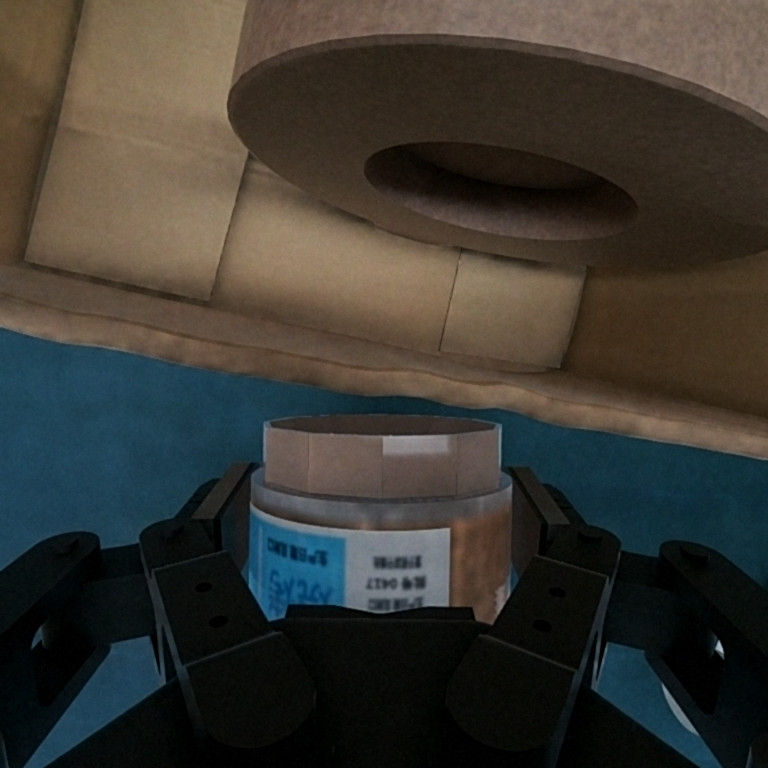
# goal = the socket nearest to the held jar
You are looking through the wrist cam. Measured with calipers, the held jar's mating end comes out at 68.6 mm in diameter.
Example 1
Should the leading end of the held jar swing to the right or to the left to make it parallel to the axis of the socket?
right
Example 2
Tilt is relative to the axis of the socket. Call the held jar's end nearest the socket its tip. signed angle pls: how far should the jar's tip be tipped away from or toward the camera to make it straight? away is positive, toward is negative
-3.4°
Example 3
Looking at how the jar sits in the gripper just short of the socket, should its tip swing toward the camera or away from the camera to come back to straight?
Its tip should swing 3.4° toward the camera.
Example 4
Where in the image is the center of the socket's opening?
[494, 200]
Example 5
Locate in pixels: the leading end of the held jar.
[382, 422]
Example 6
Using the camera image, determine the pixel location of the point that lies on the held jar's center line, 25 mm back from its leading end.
[381, 514]
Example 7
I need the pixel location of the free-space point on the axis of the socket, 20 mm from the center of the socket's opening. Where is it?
[476, 277]
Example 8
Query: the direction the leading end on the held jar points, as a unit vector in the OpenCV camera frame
[0.02, -1.00, -0.01]
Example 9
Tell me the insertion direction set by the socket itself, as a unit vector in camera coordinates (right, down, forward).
[0.22, -0.97, -0.09]
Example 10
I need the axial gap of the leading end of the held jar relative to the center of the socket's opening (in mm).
63
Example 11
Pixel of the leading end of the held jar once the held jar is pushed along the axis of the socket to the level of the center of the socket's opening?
[436, 187]
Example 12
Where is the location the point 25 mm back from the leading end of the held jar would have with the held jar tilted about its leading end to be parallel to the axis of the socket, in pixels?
[362, 510]
